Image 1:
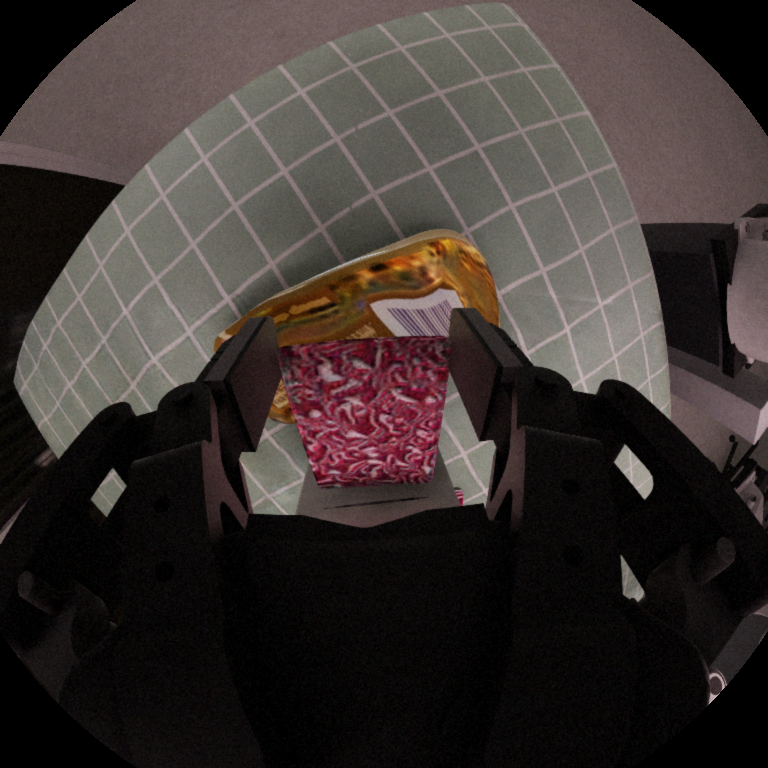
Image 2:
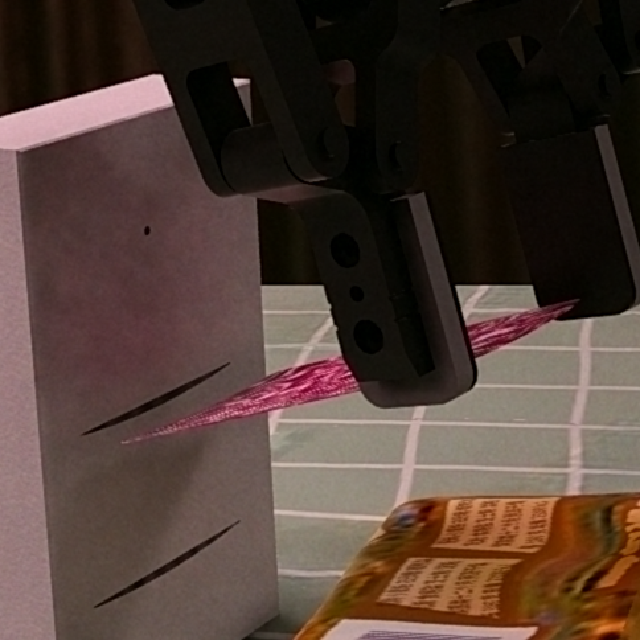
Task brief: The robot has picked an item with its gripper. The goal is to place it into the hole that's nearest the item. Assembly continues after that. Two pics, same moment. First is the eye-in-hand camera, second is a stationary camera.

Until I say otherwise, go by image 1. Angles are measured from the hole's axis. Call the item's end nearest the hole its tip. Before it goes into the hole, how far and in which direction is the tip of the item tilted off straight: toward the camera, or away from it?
21° away from the camera
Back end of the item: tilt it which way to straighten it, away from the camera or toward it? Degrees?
Away from the camera, 21°
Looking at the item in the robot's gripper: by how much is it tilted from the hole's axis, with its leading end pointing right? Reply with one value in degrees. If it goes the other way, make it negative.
-2
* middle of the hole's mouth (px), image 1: (377, 502)
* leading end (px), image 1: (375, 486)
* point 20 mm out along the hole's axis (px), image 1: (372, 472)
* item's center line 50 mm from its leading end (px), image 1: (369, 420)
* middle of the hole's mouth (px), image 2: (159, 401)
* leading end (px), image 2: (198, 409)
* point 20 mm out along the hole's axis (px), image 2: (230, 415)
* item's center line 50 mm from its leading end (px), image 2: (369, 370)
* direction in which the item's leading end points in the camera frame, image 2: [-0.62, 0.27, 0.74]
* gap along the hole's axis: 11.3 mm
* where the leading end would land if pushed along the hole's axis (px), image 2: (158, 401)
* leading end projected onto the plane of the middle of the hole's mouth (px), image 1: (378, 502)
